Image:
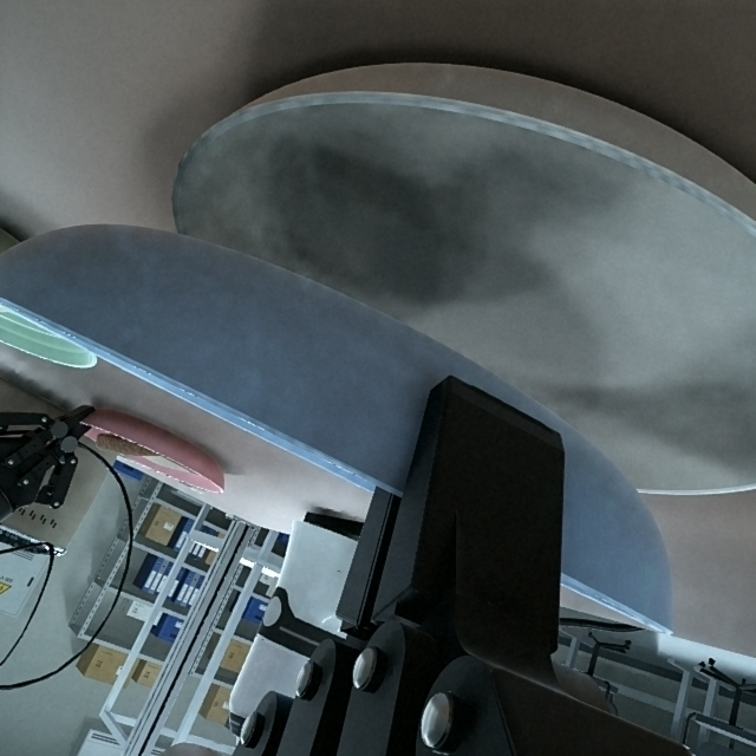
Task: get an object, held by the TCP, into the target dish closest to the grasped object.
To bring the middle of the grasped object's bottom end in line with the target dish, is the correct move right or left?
Right

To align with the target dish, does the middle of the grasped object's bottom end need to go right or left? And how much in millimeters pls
28 mm right

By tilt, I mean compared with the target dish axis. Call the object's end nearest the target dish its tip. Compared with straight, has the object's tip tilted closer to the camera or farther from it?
Closer to the camera.

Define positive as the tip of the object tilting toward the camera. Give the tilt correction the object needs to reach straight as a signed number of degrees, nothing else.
-10
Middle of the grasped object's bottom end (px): (365, 371)
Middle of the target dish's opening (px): (473, 356)
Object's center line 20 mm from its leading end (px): (335, 431)
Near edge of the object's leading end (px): (361, 295)
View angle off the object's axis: 81°
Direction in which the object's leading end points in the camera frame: [0.44, -0.88, 0.16]
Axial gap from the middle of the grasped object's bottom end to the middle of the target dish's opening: 18 mm
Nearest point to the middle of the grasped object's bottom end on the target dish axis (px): (453, 409)
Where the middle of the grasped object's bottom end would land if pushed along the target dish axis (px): (388, 319)
